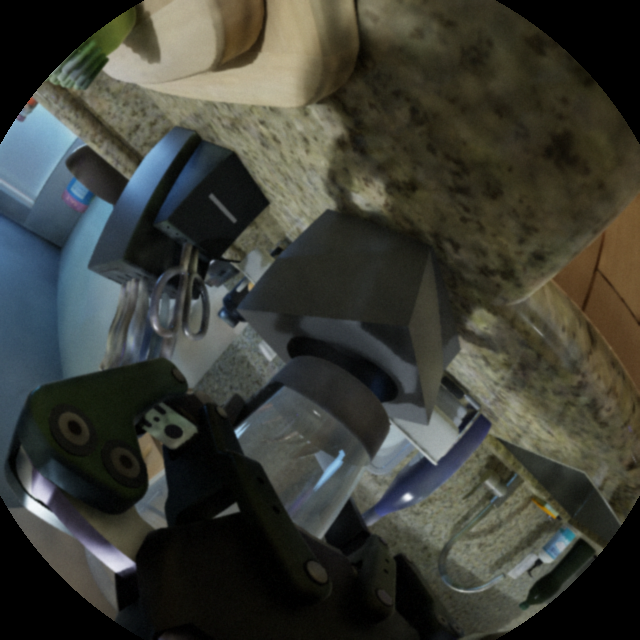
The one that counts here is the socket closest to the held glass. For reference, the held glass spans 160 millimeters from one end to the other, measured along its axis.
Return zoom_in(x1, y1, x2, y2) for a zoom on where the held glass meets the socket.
zoom_in(230, 280, 510, 560)
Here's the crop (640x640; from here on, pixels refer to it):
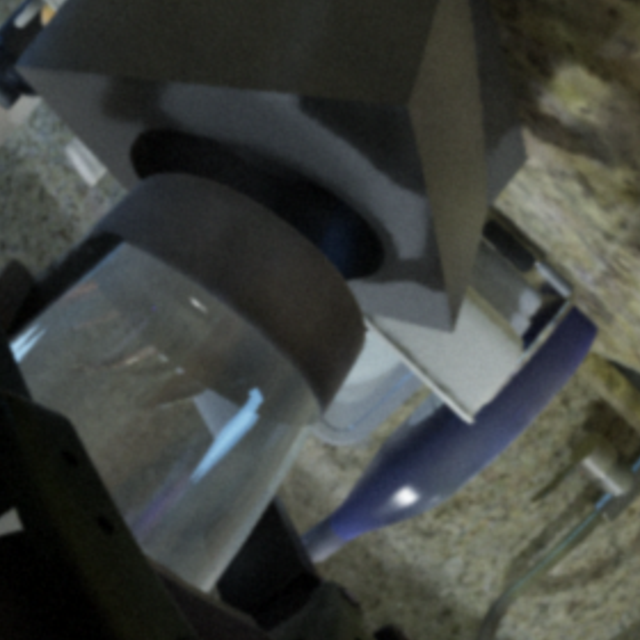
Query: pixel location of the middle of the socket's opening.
[252, 216]
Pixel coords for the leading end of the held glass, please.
[248, 270]
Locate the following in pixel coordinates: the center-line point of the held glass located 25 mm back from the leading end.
[190, 341]
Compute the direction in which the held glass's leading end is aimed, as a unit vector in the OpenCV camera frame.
[0.60, -0.58, 0.55]
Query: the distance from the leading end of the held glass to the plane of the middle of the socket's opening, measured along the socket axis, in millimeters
16.6
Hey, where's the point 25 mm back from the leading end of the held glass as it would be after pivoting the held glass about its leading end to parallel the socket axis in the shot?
[206, 353]
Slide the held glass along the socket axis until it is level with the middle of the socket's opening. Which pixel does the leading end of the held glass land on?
[272, 218]
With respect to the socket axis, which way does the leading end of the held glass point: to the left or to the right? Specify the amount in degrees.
12° right
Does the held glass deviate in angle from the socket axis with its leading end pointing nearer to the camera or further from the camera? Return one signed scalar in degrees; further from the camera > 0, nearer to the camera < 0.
9
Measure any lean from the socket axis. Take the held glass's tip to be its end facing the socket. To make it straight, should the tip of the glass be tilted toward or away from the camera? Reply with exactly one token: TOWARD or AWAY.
TOWARD
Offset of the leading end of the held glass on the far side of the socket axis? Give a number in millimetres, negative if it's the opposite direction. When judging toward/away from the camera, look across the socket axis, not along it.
-5.8
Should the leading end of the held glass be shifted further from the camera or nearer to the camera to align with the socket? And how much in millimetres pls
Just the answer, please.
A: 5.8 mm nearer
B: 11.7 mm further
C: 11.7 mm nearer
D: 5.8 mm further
D
